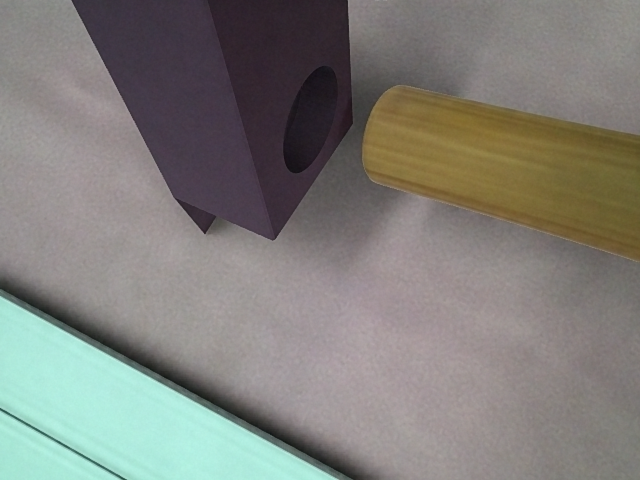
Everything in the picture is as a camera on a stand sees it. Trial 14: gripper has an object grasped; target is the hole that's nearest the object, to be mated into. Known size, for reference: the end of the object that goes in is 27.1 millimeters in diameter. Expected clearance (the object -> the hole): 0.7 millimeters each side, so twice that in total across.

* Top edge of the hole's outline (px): (329, 66)
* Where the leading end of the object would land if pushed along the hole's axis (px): (335, 116)
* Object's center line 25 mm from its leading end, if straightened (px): (473, 164)
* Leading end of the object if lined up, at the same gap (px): (366, 140)
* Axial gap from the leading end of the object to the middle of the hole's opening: 15.8 mm
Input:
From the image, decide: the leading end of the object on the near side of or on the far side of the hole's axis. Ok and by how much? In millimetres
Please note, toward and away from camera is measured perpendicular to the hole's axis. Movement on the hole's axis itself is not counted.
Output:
Far side, 14.5 mm
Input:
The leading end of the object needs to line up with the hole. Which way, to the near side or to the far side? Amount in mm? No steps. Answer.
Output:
Near side, 14.5 mm
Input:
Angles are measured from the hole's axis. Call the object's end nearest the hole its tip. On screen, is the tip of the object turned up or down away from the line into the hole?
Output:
down
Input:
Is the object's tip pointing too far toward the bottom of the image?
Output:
Yes
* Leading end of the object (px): (385, 134)
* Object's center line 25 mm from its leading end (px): (471, 156)
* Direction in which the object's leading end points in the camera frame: [-0.80, -0.32, 0.51]
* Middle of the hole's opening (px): (312, 121)
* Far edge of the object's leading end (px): (405, 140)
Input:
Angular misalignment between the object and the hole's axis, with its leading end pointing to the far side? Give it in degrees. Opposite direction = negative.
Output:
12
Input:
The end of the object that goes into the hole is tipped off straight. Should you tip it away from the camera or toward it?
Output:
toward
